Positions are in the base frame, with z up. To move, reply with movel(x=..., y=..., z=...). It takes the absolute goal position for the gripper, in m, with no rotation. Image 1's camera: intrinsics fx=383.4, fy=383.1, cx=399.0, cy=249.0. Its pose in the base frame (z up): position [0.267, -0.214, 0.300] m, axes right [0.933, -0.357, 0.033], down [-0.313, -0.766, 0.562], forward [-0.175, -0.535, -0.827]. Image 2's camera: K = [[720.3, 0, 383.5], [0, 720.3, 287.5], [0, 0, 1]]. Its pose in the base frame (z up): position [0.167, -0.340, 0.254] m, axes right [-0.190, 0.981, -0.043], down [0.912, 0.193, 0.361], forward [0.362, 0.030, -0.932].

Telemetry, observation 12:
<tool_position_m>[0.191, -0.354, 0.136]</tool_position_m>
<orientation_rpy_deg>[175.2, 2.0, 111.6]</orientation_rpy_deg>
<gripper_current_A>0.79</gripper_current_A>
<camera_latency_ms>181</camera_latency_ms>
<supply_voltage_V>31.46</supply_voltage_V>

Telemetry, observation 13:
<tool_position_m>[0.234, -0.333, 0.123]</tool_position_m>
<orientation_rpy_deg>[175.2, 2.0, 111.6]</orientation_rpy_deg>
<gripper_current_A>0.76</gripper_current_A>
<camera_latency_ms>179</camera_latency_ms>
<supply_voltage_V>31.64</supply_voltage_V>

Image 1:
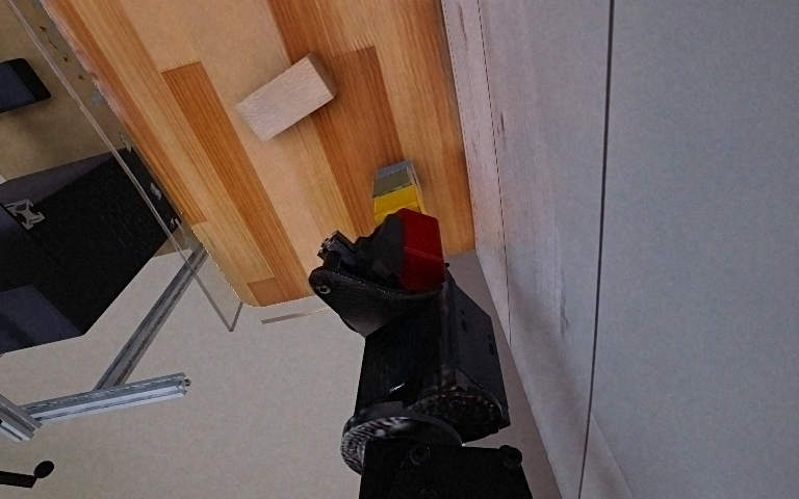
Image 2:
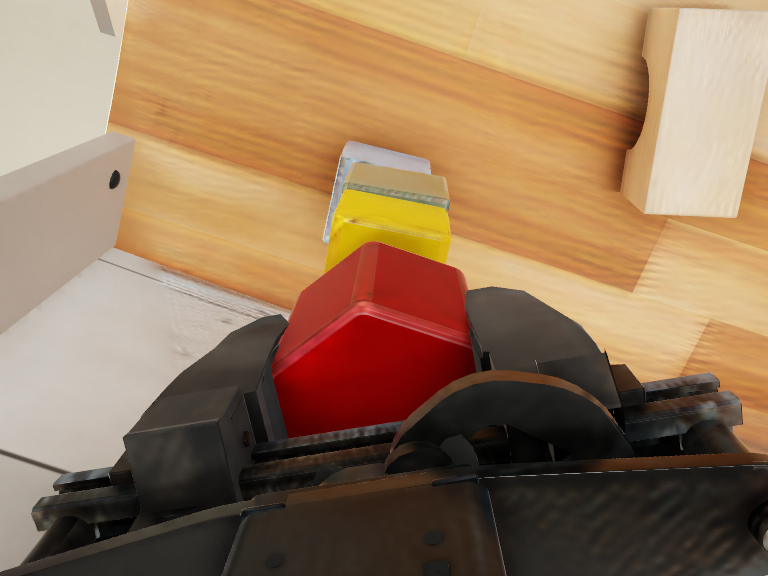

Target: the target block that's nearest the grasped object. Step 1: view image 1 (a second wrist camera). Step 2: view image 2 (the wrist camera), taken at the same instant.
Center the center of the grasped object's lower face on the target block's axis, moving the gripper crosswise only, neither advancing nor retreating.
movel(x=0.230, y=-0.336, z=0.123)
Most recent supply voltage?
31.64 V
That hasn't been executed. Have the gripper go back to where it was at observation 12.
movel(x=0.191, y=-0.354, z=0.136)
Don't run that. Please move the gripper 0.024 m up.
movel(x=0.234, y=-0.333, z=0.147)
